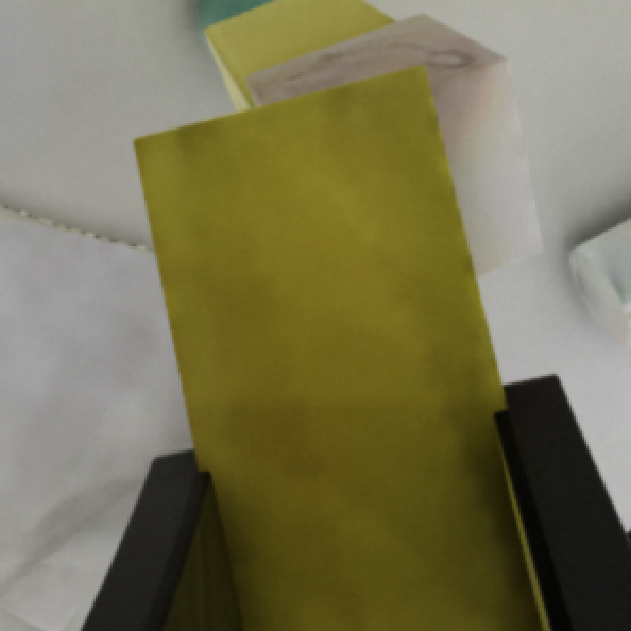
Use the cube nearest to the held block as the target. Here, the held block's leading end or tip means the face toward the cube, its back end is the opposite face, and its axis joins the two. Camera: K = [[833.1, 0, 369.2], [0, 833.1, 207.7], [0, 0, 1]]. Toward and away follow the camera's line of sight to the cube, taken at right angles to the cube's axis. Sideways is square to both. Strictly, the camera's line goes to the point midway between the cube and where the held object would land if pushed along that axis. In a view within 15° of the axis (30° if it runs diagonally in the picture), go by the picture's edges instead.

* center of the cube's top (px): [427, 200]
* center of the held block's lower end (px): [355, 368]
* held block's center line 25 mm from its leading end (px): [350, 528]
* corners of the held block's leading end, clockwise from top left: [133, 138], [424, 64], [540, 559], [302, 606]
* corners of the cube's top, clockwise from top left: [282, 140], [510, 53], [548, 251], [350, 335]
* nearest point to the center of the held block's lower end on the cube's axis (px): [482, 259]
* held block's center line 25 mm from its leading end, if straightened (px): [443, 539]
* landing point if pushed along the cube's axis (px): [318, 294]
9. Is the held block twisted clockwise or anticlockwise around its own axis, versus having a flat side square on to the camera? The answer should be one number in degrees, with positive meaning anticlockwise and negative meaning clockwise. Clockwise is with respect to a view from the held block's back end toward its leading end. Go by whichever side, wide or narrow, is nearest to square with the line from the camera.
16
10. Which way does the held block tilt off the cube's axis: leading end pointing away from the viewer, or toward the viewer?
away
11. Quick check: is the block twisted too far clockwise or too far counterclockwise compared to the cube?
clockwise
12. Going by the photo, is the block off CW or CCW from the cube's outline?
It's off 2° CW.
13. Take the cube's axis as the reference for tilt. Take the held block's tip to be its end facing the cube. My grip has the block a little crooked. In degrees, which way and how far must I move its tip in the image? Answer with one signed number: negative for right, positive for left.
12°
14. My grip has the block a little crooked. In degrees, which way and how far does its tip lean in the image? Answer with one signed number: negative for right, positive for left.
-12°
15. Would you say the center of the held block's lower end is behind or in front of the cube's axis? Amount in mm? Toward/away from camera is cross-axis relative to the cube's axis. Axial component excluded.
behind, 2 mm
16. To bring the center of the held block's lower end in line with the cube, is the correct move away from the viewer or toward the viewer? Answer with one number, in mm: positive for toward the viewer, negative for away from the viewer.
2
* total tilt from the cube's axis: 19°
